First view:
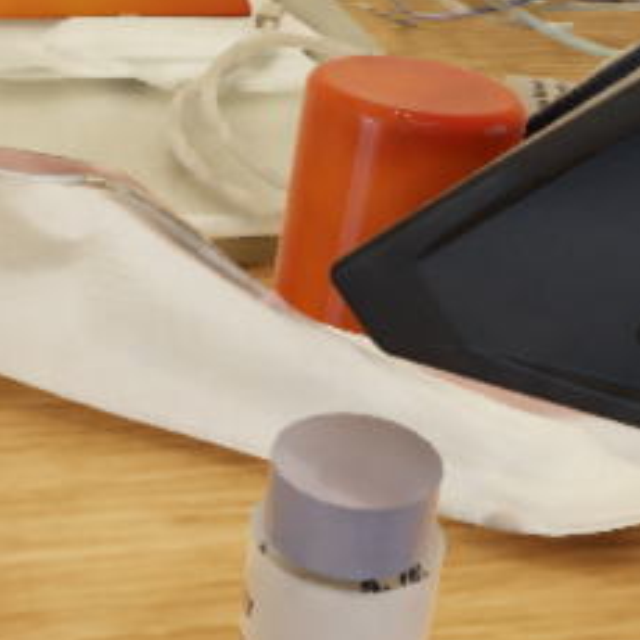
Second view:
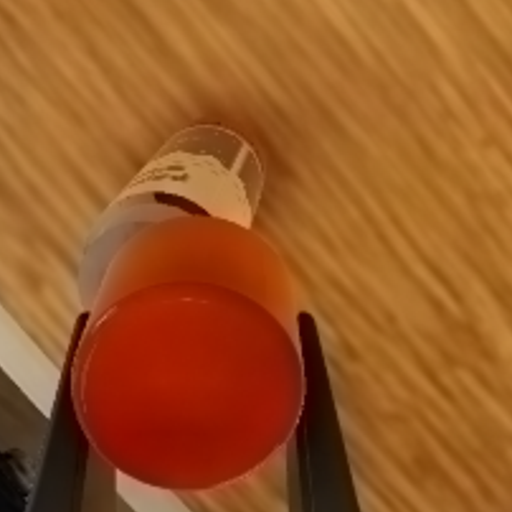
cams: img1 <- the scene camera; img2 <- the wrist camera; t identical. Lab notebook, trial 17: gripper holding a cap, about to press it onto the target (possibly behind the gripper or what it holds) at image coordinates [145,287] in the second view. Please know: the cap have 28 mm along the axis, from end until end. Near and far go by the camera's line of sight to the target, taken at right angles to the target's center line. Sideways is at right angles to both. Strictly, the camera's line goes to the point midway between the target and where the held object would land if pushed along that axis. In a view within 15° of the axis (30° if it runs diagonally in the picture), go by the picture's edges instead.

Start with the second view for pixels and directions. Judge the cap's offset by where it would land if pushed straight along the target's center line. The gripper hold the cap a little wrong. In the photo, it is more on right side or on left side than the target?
Right side

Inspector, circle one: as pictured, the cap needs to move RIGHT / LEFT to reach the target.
Left

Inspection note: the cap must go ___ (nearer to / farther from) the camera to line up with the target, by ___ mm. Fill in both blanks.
Farther from, 7 mm

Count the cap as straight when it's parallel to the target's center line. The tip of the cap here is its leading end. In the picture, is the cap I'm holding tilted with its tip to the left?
Yes

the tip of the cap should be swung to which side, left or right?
right
